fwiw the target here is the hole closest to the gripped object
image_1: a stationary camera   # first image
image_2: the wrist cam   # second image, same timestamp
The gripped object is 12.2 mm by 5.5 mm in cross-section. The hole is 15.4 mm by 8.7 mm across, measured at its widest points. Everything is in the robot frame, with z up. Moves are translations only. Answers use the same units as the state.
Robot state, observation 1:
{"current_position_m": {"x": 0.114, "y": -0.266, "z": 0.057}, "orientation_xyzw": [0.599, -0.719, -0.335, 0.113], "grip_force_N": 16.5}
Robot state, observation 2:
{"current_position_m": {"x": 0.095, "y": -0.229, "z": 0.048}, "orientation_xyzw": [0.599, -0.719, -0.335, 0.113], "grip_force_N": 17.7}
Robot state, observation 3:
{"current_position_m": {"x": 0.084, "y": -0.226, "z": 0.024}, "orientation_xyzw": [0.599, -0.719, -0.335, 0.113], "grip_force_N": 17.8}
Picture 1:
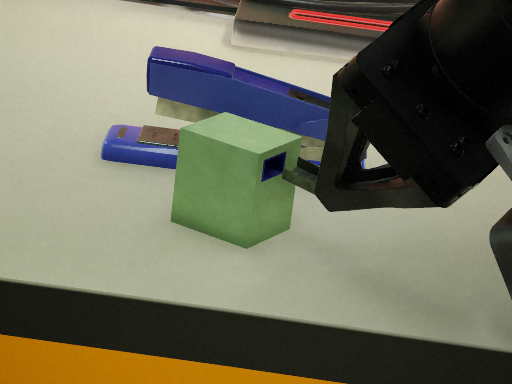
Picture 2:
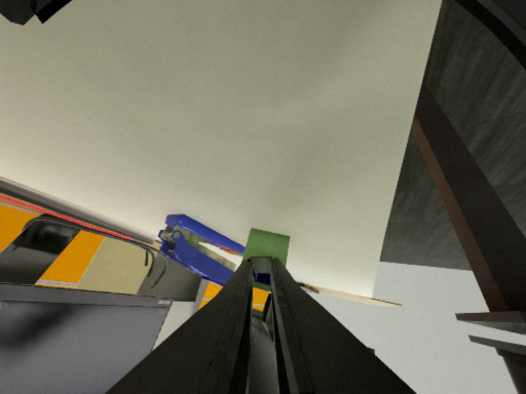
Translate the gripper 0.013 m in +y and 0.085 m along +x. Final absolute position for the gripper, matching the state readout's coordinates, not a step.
{"x": 0.169, "y": -0.213, "z": 0.024}
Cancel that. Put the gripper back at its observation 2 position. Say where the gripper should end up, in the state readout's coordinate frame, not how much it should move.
{"x": 0.095, "y": -0.229, "z": 0.048}
